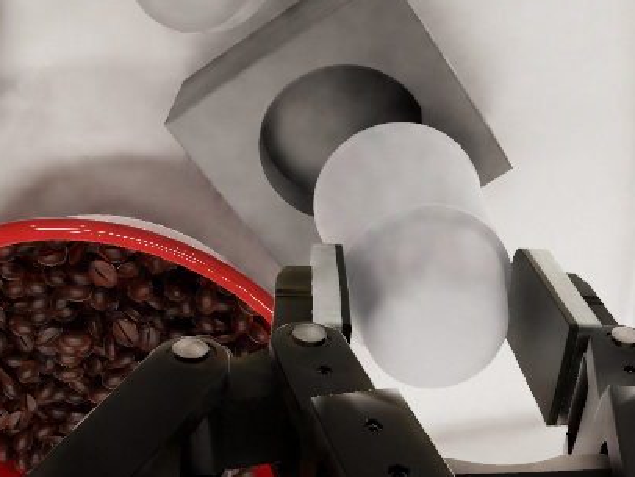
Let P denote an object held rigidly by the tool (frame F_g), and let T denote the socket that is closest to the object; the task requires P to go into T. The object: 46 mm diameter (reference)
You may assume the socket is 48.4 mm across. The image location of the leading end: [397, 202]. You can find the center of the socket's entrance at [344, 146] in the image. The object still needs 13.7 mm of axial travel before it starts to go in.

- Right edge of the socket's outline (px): [428, 131]
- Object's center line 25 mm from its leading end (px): [410, 240]
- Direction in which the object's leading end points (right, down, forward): [-0.01, -0.35, 0.94]
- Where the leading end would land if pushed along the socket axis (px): [392, 180]
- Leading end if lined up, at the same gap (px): [346, 166]
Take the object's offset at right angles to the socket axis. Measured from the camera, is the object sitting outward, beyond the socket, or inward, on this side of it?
Outward
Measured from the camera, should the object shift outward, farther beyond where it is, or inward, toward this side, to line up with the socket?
Inward
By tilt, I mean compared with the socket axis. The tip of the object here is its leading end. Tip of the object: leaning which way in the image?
Left
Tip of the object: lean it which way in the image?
Right
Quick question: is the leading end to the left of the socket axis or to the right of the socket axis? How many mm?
Right, 12.0 mm
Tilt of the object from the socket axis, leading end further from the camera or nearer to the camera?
Further
